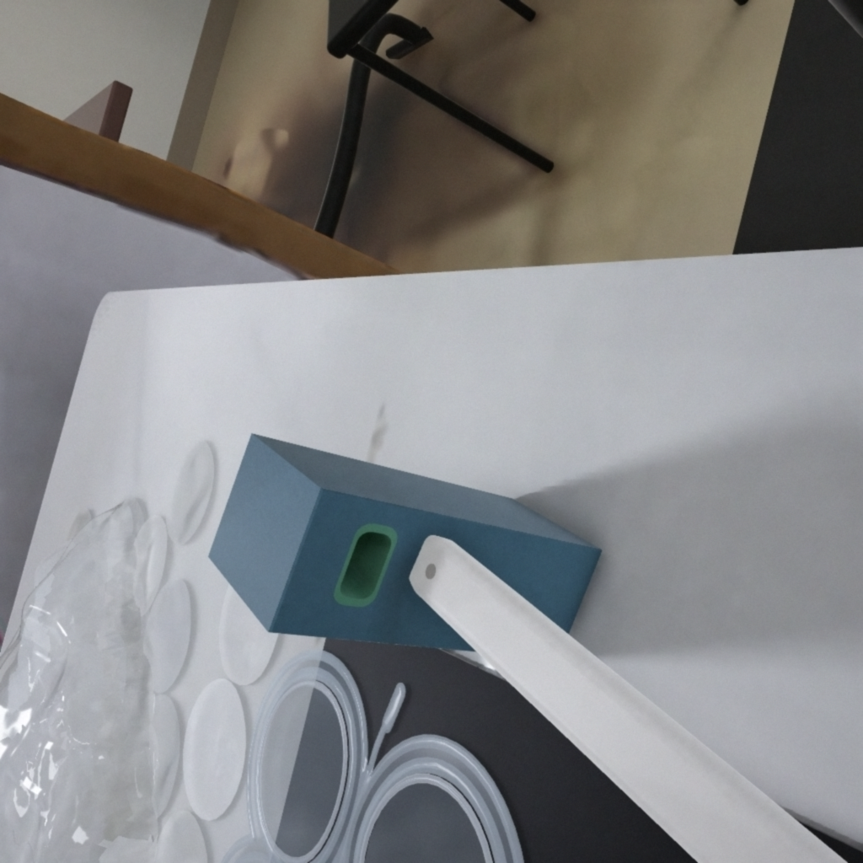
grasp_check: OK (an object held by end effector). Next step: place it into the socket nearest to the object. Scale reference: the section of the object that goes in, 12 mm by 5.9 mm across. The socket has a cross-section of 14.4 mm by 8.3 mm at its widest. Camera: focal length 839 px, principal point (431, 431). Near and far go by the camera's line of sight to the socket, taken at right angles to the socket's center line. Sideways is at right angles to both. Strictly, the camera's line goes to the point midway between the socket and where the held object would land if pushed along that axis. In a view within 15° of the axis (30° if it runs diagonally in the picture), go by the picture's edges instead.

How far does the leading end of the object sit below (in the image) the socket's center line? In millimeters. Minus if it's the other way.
-8.5
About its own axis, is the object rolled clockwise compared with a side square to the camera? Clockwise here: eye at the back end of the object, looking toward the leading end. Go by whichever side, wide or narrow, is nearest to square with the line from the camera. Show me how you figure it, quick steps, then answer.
Across its leading end, its midline runs from (413, 582) to (434, 533)
Square to the camera, that would run from (406, 578) to (442, 537)
So it's rolled about 22° counterclockwise
=> No
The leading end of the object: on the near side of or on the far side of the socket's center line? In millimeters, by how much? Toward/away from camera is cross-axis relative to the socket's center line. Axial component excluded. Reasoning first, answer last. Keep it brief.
Leading end at (424, 557), socket at (366, 565)
Gap along the axis ≈ 9.1 mm
Pushed straight in, it lands at (401, 540)
Its miss has a component of 11.0 px to the far side
Scale that way ≈ 3.81 px/mm
Offset = 11.0 / 3.81 = 2.9 mm
=> Far side, 2.9 mm
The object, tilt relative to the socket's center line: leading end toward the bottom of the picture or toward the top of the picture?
Up
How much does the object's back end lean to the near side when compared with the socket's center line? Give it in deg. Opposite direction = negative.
1
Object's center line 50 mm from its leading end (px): (590, 703)
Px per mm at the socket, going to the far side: 3.9
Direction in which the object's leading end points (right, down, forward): [-0.50, -0.31, 0.81]
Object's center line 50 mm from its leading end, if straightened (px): (600, 693)
